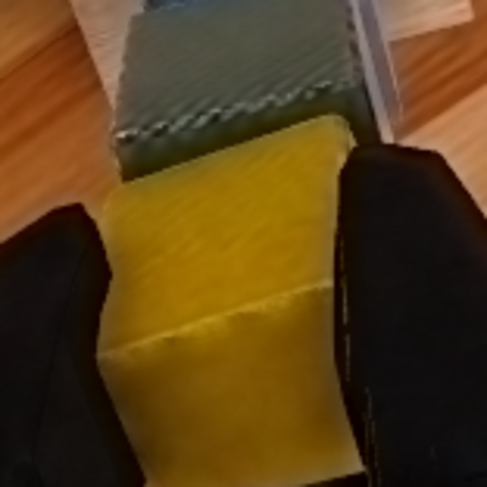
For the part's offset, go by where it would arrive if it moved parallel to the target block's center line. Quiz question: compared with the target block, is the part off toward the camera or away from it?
Away from it

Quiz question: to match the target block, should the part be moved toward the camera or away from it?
Toward it

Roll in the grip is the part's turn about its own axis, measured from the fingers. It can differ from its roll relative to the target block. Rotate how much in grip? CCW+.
-6°

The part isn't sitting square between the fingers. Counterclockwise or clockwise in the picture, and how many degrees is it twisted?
Counterclockwise, 6°

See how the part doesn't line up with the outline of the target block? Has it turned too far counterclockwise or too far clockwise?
counterclockwise
